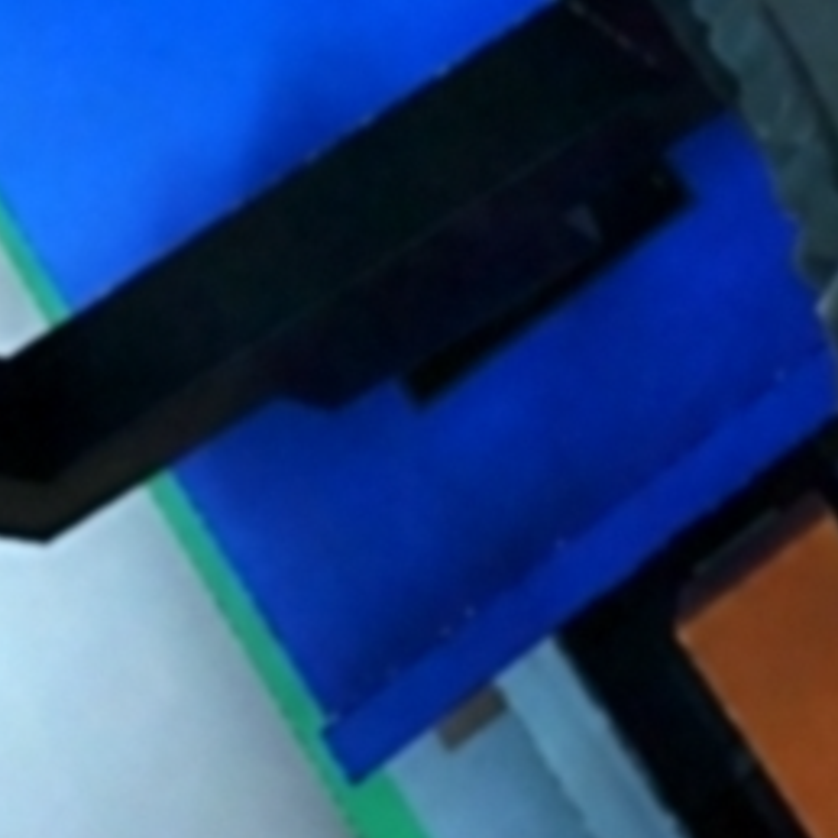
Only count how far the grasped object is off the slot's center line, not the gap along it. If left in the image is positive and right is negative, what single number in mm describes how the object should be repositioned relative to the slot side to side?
-1.8 mm
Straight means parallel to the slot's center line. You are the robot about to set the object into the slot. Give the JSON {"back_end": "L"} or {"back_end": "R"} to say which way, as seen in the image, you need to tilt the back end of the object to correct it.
{"back_end": "R"}
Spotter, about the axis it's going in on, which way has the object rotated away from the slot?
Clockwise
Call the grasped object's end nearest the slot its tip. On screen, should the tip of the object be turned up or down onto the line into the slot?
up
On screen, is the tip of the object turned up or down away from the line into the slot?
down
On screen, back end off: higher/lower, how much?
Higher, 9°
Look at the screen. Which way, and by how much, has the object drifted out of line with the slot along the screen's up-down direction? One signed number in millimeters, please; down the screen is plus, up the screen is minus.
+3.3 mm
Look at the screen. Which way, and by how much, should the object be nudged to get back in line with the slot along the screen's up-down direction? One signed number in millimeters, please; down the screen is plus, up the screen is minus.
-3.3 mm
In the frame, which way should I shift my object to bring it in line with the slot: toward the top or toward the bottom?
top
